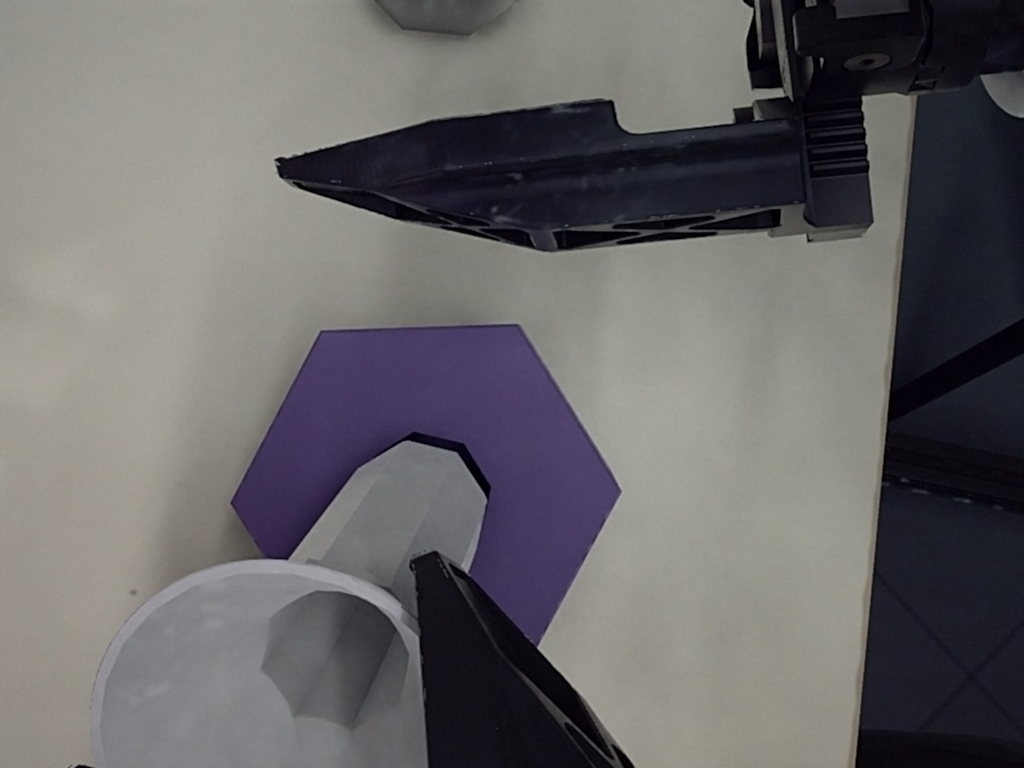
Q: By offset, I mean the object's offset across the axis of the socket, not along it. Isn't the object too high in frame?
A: Yes
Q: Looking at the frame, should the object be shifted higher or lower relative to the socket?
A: Lower
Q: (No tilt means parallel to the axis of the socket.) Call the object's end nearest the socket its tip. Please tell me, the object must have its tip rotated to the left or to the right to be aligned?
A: To the left.
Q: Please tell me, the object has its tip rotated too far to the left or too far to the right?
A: Too far to the right.
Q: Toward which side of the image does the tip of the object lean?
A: Right
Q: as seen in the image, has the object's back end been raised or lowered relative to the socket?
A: it's been lowered.
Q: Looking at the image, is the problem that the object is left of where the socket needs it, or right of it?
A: It's right of it.
